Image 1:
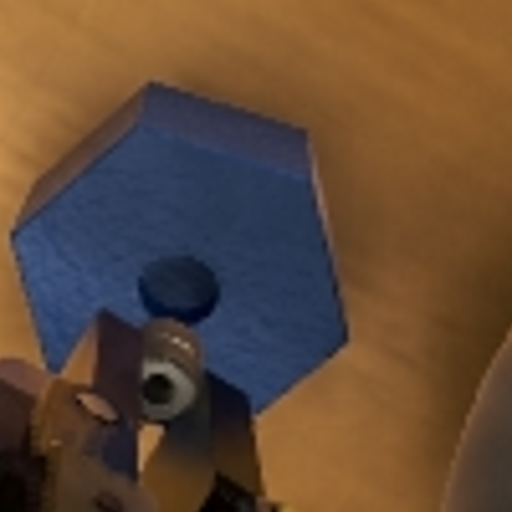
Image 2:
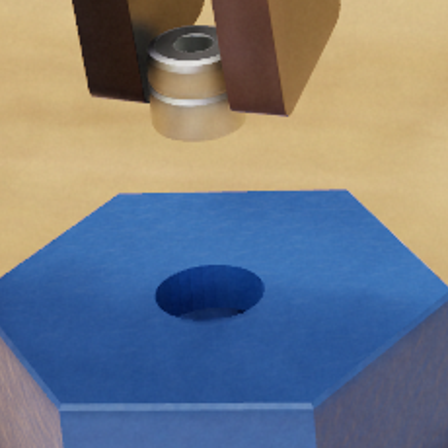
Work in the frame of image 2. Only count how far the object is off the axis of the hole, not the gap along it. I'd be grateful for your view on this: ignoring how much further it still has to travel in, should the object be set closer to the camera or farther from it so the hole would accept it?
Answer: farther

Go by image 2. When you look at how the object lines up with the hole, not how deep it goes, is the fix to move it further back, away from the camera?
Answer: Yes

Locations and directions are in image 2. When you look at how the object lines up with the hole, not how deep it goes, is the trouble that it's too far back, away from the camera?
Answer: No

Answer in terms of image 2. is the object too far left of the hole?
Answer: no

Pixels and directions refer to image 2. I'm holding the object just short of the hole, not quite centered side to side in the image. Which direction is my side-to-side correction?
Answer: Leftward.
